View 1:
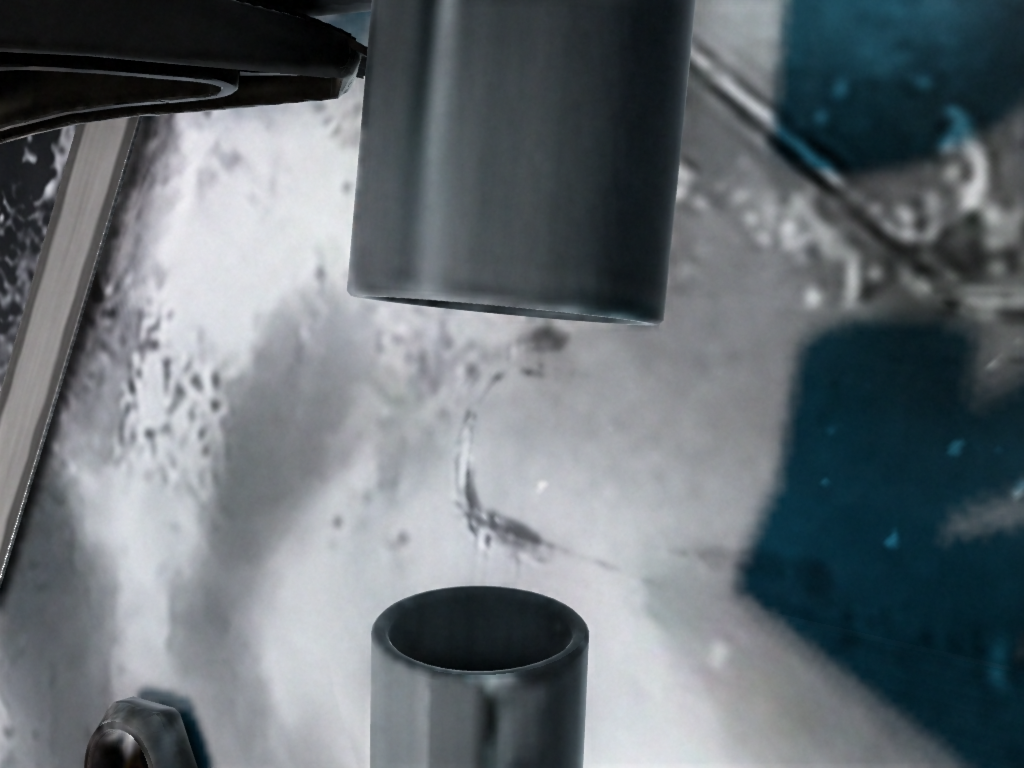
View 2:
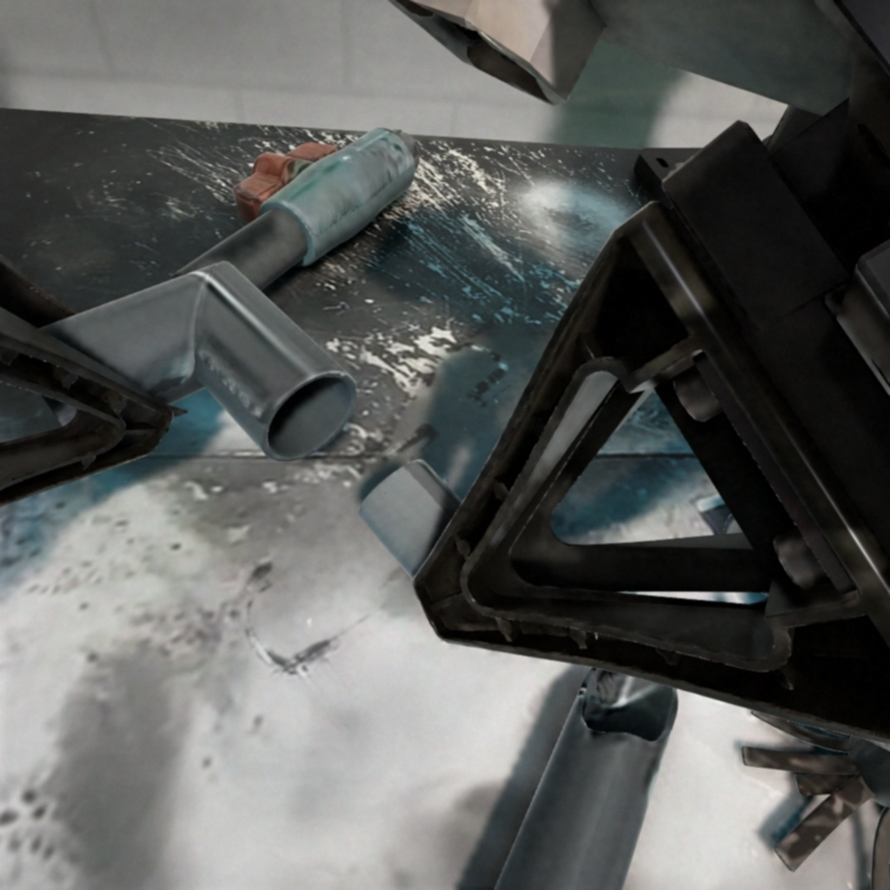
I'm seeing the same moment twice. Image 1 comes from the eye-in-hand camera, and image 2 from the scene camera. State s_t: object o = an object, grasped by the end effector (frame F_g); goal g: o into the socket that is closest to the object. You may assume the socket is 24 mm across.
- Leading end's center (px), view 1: (480, 621)
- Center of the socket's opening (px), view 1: (504, 310)
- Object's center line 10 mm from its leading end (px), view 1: (477, 728)
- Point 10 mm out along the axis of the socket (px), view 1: (493, 422)
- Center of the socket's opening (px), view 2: (312, 418)
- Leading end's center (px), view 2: (390, 487)
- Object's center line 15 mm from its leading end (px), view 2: (435, 536)
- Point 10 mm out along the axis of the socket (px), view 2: (337, 444)
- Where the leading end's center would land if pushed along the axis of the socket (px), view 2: (317, 412)
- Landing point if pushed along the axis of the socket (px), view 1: (511, 310)
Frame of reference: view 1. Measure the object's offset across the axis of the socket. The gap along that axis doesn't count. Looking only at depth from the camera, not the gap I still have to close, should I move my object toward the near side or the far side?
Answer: Toward the far side.
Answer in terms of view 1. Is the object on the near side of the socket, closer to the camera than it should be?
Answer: Yes
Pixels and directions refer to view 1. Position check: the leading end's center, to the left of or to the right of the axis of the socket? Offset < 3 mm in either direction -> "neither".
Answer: neither
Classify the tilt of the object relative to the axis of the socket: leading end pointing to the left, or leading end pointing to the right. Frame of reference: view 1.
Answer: Left
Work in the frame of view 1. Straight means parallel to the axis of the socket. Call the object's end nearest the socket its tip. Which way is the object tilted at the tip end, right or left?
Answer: Left
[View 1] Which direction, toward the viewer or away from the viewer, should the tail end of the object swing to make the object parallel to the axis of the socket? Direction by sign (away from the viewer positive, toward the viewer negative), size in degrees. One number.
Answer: -6
